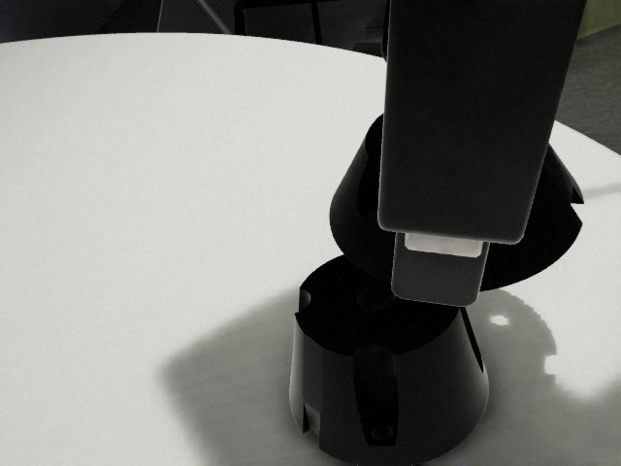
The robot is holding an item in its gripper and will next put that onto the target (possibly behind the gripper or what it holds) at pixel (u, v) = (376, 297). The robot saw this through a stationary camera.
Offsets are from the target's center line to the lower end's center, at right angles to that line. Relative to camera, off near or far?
Far

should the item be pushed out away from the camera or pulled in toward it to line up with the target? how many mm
pulled in toward the camera, 22.5 mm

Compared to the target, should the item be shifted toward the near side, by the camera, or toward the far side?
Toward the near side, 22.5 mm.

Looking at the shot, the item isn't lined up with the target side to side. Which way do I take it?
Left

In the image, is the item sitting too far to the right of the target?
Yes

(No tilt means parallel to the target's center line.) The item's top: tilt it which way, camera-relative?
Away from the camera.

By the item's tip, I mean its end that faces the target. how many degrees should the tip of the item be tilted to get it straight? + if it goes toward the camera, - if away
+5°
